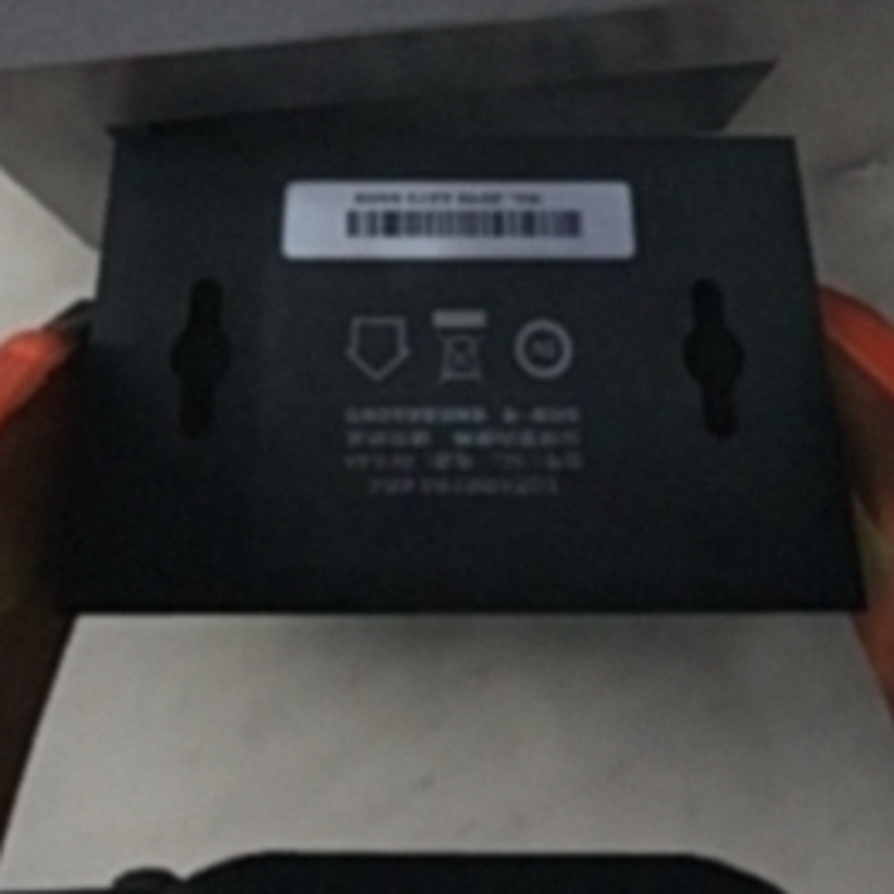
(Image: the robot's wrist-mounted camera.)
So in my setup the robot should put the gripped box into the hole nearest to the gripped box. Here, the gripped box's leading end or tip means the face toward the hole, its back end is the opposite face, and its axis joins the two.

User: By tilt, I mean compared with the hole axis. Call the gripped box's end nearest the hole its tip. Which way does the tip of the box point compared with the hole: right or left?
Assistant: Right
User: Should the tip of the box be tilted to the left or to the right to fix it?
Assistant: The tip should be tilted to the left.
